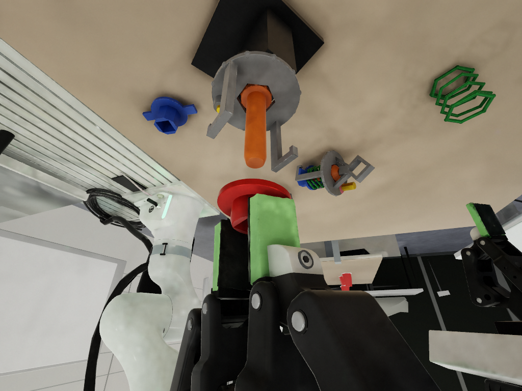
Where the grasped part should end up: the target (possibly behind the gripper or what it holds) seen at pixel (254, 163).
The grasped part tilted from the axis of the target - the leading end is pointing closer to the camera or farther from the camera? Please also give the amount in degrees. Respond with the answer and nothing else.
Farther, 4 deg
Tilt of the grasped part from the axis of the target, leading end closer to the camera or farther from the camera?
Farther
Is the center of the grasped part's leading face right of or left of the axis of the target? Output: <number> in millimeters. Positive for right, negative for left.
0
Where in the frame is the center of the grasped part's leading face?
[254, 200]
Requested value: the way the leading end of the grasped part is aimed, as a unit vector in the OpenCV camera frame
[0.04, -0.83, 0.55]
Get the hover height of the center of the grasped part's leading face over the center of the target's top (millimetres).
25 mm
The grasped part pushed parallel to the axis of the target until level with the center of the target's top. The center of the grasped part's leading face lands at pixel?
[255, 163]
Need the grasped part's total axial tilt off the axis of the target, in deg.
5 deg
